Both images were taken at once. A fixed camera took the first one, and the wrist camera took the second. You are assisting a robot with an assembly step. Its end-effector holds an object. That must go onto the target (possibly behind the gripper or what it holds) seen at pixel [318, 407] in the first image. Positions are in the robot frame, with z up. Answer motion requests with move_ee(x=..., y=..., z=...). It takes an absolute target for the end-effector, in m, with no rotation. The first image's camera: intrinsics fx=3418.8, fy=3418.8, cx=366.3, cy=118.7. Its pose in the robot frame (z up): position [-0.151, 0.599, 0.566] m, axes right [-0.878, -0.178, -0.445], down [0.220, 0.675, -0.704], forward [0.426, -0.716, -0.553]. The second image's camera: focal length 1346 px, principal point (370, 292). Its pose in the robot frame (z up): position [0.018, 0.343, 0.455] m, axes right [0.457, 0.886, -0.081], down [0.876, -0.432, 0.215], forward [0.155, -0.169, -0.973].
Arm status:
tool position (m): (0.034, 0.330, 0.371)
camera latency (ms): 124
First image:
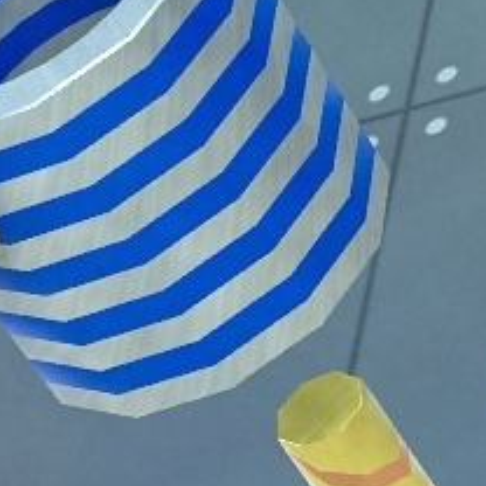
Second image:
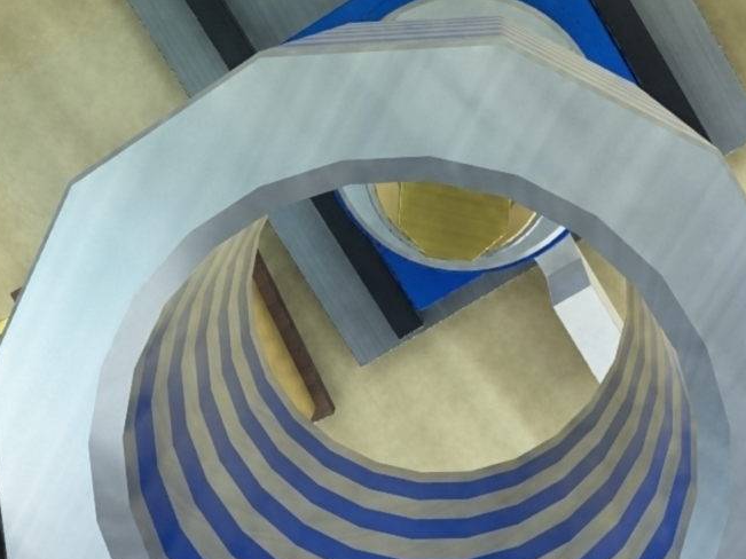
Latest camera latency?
124 ms
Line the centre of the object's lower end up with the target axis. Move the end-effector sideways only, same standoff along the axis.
move_ee(x=0.031, y=0.333, z=0.371)
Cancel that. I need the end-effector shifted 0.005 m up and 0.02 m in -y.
move_ee(x=0.034, y=0.310, z=0.376)
